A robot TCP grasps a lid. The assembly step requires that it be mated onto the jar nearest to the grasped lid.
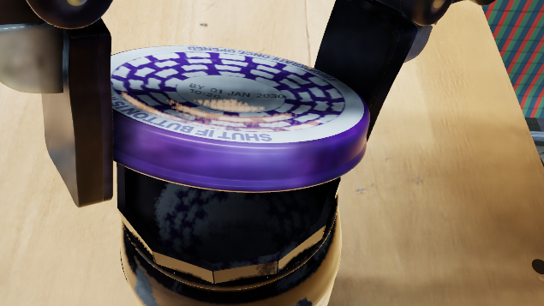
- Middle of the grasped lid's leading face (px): (228, 121)
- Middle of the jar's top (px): (230, 168)
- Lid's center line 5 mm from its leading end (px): (230, 102)
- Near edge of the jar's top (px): (235, 270)
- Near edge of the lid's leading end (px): (244, 193)
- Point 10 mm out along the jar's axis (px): (228, 145)
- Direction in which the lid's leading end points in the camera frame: [-0.15, 0.86, 0.48]
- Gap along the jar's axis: 19.1 mm
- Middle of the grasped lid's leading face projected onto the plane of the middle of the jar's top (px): (231, 169)
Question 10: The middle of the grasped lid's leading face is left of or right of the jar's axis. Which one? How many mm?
Right, 0.3 mm
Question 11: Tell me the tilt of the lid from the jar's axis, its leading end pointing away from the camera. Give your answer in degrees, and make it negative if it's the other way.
-25
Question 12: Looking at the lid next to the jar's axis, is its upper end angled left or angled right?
Right
